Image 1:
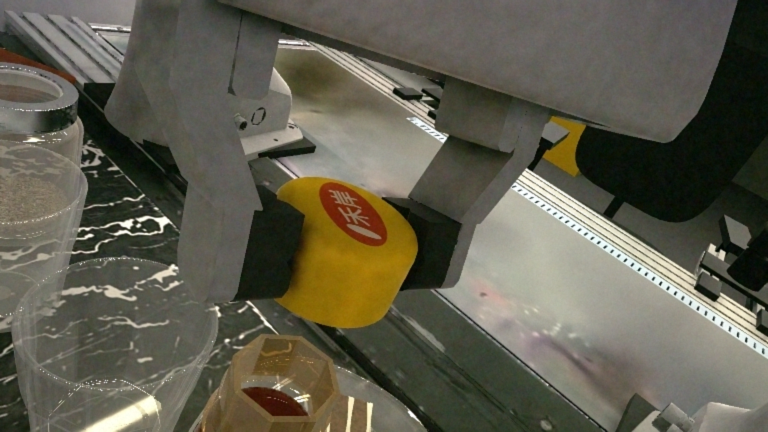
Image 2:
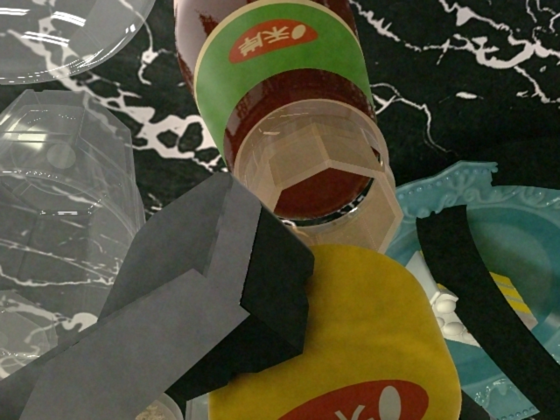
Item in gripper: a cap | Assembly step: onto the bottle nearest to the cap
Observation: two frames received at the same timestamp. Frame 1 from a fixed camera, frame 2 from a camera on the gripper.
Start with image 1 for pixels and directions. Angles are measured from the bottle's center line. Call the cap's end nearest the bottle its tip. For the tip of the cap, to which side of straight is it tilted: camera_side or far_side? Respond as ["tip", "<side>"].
["tip", "camera_side"]
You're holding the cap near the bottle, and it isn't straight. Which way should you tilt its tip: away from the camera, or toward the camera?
away
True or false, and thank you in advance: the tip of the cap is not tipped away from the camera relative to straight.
True
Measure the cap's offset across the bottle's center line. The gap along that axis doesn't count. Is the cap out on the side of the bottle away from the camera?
Yes
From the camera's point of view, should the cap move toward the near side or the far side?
Toward the near side.
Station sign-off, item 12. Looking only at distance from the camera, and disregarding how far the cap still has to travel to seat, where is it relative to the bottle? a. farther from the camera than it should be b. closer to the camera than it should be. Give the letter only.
a
